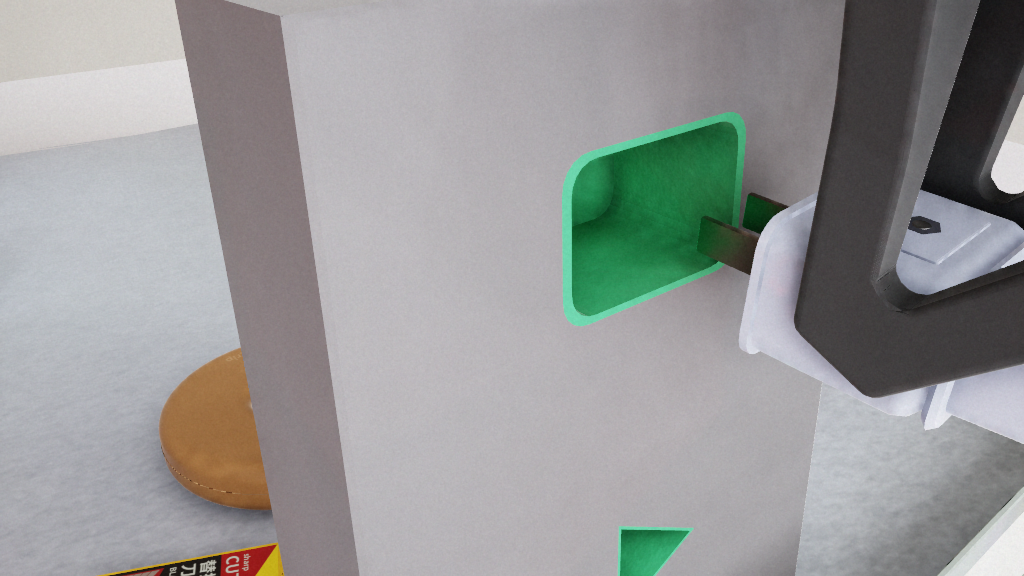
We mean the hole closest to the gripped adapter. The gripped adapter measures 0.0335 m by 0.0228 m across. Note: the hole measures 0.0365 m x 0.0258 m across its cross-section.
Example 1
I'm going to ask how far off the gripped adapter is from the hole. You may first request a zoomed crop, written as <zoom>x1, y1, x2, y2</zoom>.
<zoom>520, 50, 890, 420</zoom>
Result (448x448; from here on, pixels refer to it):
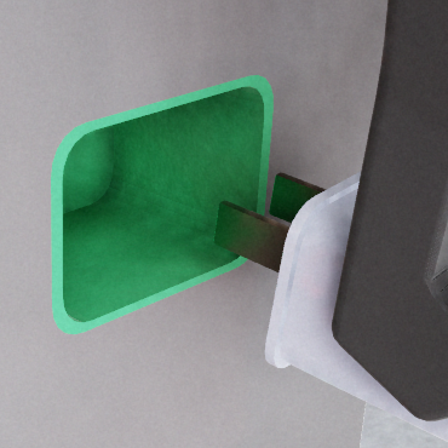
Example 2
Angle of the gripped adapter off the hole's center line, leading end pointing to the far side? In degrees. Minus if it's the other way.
-9
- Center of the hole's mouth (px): x=167, y=202
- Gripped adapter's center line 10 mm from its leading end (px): x=311, y=233
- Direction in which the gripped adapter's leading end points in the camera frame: [-0.69, -0.39, 0.60]
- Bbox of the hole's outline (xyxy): [62, 79, 267, 332]
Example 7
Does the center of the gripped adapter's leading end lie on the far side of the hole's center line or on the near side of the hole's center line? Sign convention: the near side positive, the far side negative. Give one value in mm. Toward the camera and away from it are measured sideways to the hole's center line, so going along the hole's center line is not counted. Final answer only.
-10.7
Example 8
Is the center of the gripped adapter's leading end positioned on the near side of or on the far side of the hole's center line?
Far side
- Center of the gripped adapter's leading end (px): x=246, y=206
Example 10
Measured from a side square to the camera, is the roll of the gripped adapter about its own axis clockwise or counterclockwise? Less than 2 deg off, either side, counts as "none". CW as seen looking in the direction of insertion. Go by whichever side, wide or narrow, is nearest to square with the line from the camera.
Counterclockwise
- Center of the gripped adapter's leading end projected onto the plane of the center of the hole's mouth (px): x=223, y=198
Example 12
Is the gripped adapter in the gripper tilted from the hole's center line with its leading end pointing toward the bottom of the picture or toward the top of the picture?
Up
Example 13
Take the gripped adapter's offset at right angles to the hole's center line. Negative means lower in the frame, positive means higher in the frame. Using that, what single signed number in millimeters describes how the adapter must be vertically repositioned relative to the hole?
-3.1 mm
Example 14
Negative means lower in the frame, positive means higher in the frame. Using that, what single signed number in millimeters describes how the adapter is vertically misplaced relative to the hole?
+3.1 mm
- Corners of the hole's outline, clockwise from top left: x=62, y=139, x=267, y=79, x=253, y=253, x=62, y=332
